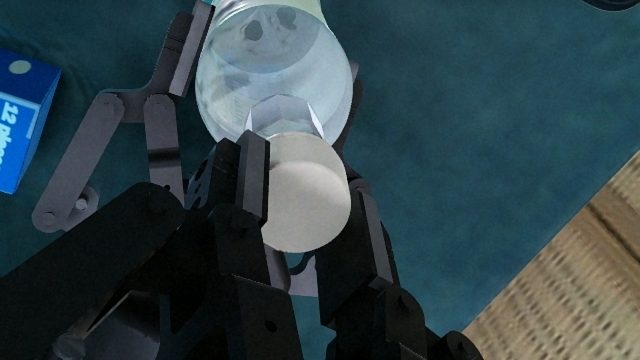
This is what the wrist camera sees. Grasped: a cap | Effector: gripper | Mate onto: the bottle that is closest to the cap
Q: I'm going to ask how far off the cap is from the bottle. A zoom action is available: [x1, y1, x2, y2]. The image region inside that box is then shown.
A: [220, 100, 390, 270]
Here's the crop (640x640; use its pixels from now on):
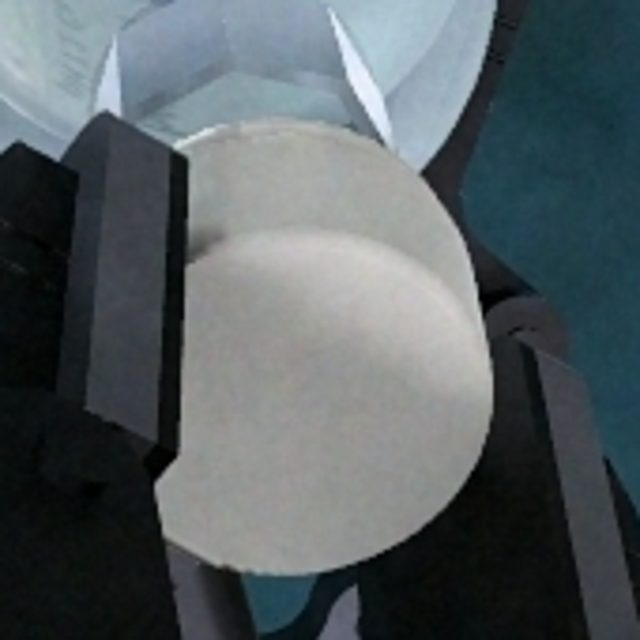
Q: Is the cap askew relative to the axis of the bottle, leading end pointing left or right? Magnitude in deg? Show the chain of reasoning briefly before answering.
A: Leading end at (272, 286)
10 mm back along its center line: (282, 352)
If it were straight, that would be at (284, 352)
The difference has a component of 2.7 px left
At about 13.24 px/mm, that's 2.7 / 13.24 = 0.2 mm
Its back end leans asin(0.2 / 10) = 1° that way, so its leading end points right
=> Right, 1°
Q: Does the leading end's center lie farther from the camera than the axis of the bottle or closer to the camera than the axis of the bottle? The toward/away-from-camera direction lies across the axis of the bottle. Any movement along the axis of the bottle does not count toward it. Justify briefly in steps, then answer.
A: Leading end at (272, 286), bottle at (249, 196)
Gap along the axis ≈ 9.3 mm
Pushed straight on, it lands at (261, 229)
Its miss has a component of 34.6 px farther from the camera
Scale that way ≈ 10.66 px/mm
Offset = 34.6 / 10.66 = 3.2 mm
=> Farther
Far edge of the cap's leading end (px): (301, 440)
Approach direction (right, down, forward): [-0.13, -0.51, 0.85]
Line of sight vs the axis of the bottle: 29°
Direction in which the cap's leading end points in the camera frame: [-0.11, -0.50, 0.86]
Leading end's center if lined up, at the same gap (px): (259, 252)
